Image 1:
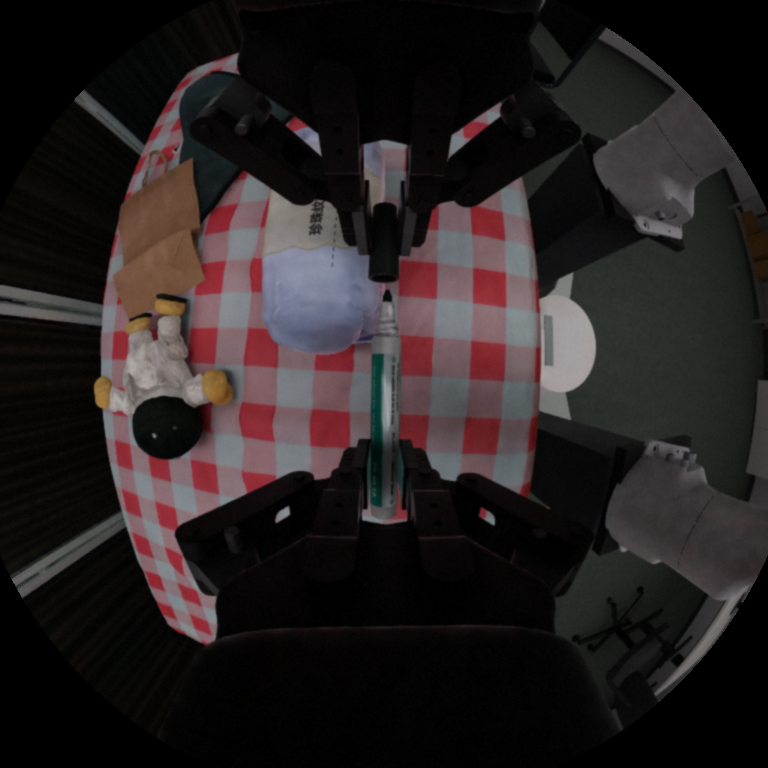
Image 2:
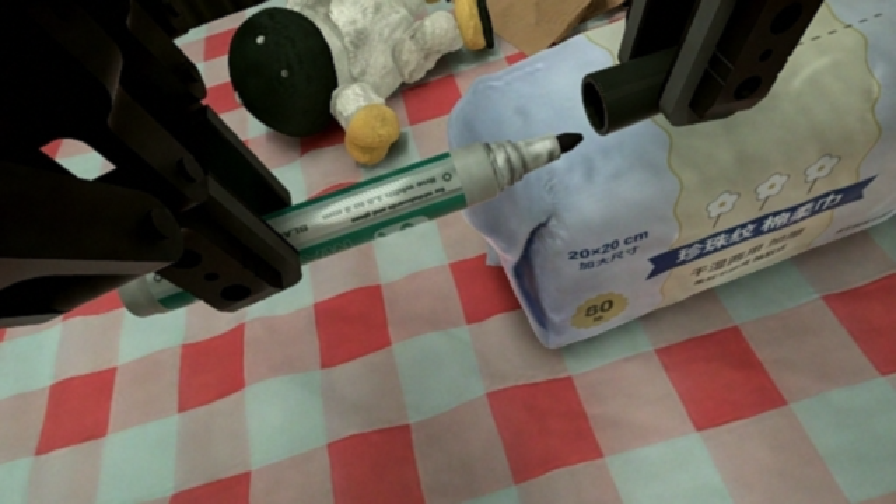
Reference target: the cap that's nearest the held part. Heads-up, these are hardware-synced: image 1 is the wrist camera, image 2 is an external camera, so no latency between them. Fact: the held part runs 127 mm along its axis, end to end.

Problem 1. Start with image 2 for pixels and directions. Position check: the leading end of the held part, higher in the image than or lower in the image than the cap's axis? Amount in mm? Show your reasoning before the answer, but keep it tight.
Leading end at [582, 136], cap at [594, 106]
Gap along the axis ≈ 4.0 mm
Pushed straight in, it lands at [596, 131]
Its miss has a component of 24.8 px toward the bottom of the picture
Scale that way ≈ 3.83 px/mm
Offset = 24.8 / 3.83 = 6.5 mm
Answer: Lower, 6.5 mm

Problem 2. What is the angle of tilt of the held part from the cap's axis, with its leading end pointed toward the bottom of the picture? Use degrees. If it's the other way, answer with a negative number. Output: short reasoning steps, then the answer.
Leading end at [582, 136]
50 mm back along its center line: [406, 198]
If it were straight, that would be at [407, 199]
The difference has a component of 1.9 px toward the top of the picture
At about 3.76 px/mm, that's 1.9 / 3.76 = 0.5 mm
Its back end leans asin(0.5 / 50) = 1° that way, so its leading end points toward the bottom of the picture
Answer: +1

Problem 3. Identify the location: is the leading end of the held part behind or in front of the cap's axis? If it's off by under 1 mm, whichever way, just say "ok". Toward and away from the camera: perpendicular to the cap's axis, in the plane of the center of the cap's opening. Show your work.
Image 2: leading end at [582, 136], cap at [594, 106]
Image 1: leading end at [387, 289], cap at [383, 278]
Let g be the gap along the axis, d the offset away from image 2's camera, and s the offset downward in image 2
s ≈ 6.5 mm
In image 2 it looks 5.0 mm out along the axis: 0.94 g + 0.33 d - 0.01 s = 5.0
In image 1 it looks 2.1 mm across the axis (right is positive): -0.69 d + 0.72 s = 2.1
Solving: g = 4.1 mm, d = 3.7 mm
Answer: Behind
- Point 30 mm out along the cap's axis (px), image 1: [383, 335]
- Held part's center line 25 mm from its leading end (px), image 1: [386, 335]
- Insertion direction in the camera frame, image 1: [0.01, -1.00, -0.06]
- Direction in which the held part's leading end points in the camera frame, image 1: [0.02, -1.00, -0.05]
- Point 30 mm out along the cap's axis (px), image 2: [485, 145]
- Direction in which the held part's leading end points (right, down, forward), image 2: [0.94, -0.33, 0.01]
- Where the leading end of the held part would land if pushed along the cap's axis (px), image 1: [387, 282]

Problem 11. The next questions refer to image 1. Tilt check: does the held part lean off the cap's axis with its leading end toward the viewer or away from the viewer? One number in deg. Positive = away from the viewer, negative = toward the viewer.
+1
